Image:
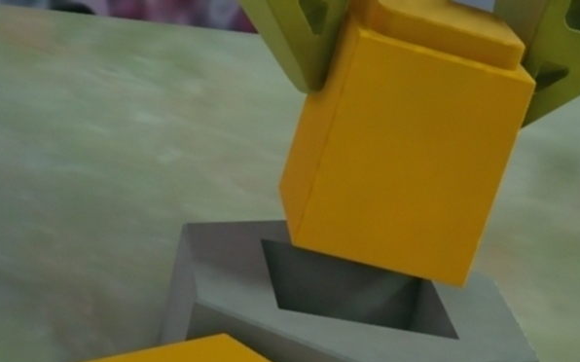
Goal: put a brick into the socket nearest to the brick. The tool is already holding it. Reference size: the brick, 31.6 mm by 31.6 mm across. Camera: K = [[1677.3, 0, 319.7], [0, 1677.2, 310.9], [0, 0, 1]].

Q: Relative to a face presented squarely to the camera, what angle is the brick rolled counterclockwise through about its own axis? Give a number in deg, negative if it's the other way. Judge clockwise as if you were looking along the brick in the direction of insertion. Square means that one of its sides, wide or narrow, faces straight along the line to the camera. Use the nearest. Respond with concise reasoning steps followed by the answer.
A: Across its lower end, its midline runs from (284, 215) to (448, 256)
Square to the camera, that would run from (285, 209) to (449, 263)
So it's rolled about 13° counterclockwise
Final answer: 13
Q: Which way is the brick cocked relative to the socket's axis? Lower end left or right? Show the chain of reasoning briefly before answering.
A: Lower end at (367, 236)
30 mm back along its center line: (418, 81)
If it were straight, that would be at (409, 80)
The difference has a component of 9.1 px right
At about 5.68 px/mm, that's 9.1 / 5.68 = 1.6 mm
Its upper end leans asin(1.6 / 30) = 3° that way, so its lower end points left
Final answer: Left
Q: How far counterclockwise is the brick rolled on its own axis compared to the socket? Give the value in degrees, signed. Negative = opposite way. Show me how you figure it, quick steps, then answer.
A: Across its lower end, its midline runs from (284, 215) to (448, 256)
Matched to the socket, that would run from (285, 216) to (448, 255)
So it's rolled about 2° clockwise
Final answer: -2
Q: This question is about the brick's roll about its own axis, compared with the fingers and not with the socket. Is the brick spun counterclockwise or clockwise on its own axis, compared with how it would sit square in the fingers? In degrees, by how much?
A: 1° clockwise
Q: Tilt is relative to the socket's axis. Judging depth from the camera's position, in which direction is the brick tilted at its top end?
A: Away from the camera's position
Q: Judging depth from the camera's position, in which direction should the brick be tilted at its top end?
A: Toward the camera's position
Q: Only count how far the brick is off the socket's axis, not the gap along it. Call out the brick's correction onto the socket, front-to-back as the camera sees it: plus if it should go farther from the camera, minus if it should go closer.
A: -5.0 mm
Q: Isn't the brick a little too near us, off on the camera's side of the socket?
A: No
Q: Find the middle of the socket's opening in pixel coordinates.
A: (356, 287)
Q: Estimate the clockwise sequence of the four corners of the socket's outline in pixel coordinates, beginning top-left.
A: (260, 238), (425, 268), (460, 340), (278, 308)
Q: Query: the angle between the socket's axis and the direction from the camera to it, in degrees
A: 69
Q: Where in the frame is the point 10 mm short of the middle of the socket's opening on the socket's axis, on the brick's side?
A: (369, 236)
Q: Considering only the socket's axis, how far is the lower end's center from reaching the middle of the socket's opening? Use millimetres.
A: 8.3 mm
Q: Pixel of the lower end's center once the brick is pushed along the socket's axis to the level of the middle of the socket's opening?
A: (356, 277)
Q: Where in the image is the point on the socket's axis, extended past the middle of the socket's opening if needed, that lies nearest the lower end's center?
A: (367, 245)
